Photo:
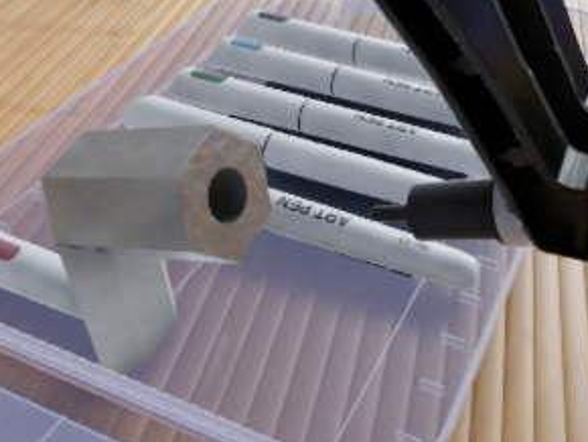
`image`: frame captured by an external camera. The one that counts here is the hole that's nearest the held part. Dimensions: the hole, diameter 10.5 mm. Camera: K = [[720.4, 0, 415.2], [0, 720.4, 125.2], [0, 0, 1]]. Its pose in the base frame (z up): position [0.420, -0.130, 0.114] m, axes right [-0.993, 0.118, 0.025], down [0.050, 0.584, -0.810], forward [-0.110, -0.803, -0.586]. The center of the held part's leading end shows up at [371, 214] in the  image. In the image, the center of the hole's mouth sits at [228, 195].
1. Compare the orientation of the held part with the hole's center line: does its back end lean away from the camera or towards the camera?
towards
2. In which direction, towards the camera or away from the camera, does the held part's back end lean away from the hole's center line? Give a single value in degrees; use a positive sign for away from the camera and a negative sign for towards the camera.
-3
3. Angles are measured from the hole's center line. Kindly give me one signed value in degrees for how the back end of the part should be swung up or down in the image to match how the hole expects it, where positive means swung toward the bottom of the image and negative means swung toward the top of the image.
+4°
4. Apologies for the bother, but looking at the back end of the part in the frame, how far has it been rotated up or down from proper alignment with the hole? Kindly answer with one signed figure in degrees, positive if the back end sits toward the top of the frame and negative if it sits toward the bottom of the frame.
+4°
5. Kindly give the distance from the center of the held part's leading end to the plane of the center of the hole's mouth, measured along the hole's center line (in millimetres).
32 mm
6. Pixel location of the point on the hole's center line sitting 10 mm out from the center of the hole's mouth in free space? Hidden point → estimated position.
[270, 195]
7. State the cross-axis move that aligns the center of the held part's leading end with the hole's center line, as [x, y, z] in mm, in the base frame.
[-0.8, -2.5, 1.5]
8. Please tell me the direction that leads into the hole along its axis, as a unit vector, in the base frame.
[0.83, -0.46, -0.32]
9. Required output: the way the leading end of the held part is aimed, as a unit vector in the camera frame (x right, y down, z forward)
[-0.86, 0.11, 0.51]
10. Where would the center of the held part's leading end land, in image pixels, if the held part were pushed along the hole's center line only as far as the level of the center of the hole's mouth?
[223, 210]
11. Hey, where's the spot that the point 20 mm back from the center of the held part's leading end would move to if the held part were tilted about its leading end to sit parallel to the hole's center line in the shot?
[485, 217]
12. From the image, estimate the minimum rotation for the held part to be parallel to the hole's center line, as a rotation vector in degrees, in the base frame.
[-2, -4, 0]
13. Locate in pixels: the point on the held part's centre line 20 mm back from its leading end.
[481, 207]
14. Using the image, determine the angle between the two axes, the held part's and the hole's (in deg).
5 deg
